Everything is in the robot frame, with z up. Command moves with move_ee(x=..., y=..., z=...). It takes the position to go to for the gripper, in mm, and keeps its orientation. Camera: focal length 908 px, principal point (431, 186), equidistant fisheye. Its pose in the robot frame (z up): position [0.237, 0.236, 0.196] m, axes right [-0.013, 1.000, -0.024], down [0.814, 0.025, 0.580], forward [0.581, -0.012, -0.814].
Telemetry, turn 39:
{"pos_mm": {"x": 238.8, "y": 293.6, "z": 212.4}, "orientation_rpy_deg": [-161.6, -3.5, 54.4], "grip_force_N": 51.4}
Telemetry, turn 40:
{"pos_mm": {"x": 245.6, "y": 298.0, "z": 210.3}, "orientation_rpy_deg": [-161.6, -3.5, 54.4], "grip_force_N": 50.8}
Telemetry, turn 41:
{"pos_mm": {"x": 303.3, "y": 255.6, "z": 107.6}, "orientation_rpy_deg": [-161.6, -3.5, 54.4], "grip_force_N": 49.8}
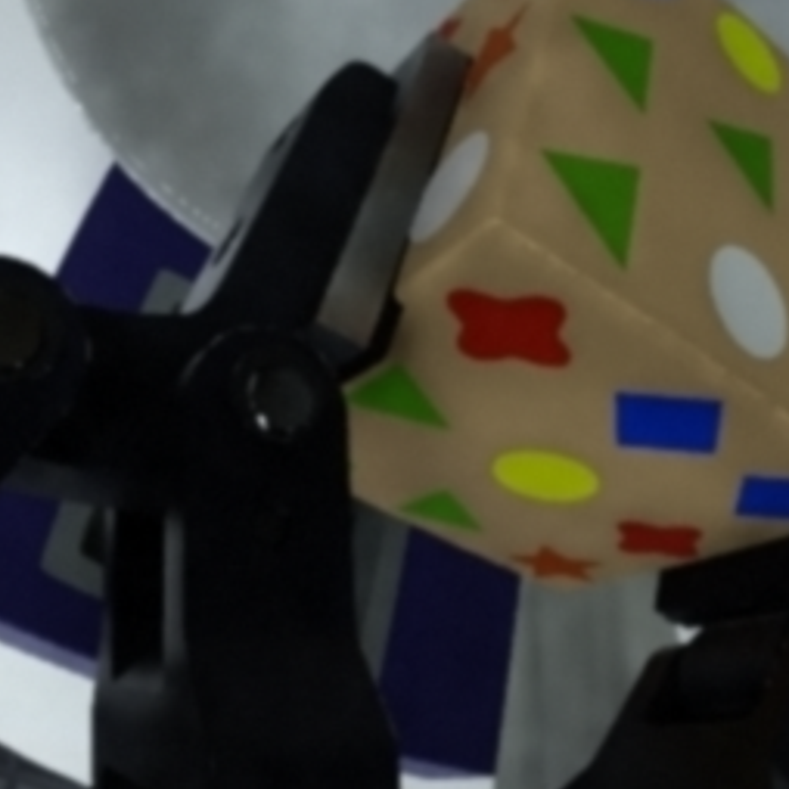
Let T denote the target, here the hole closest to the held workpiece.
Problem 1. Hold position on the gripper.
move_ee(x=303.3, y=255.6, z=107.6)
